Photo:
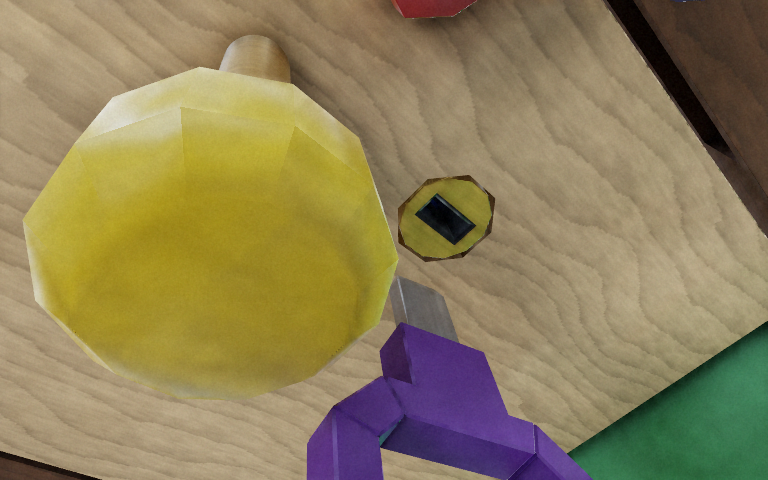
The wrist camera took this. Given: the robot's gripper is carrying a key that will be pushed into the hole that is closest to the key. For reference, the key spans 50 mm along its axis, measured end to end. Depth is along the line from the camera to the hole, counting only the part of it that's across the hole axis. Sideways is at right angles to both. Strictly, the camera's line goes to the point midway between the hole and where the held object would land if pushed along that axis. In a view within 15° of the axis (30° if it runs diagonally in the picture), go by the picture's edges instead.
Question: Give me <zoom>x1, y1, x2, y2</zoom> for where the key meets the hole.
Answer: <zoom>200, 110, 570, 480</zoom>
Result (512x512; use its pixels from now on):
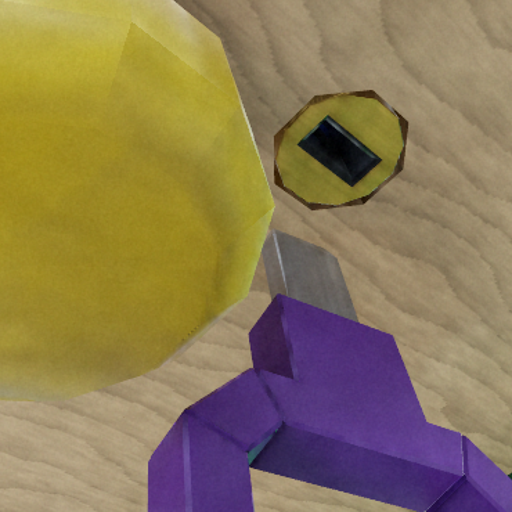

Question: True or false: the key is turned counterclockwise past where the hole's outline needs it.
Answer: True

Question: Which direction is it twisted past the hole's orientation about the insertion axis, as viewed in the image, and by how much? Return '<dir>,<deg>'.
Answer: counterclockwise,15

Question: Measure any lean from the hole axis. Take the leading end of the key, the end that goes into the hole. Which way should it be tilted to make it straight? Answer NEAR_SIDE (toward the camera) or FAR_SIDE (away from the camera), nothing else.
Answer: NEAR_SIDE

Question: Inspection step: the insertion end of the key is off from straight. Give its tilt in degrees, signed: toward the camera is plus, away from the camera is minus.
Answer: -4°

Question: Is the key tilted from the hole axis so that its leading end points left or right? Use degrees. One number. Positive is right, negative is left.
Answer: +2
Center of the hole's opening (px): (339, 153)
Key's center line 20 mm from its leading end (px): (331, 370)
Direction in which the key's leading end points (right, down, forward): [-0.12, -0.53, 0.84]
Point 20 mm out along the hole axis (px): (385, 244)
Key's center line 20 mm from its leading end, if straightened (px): (341, 376)
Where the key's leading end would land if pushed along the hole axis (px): (268, 160)
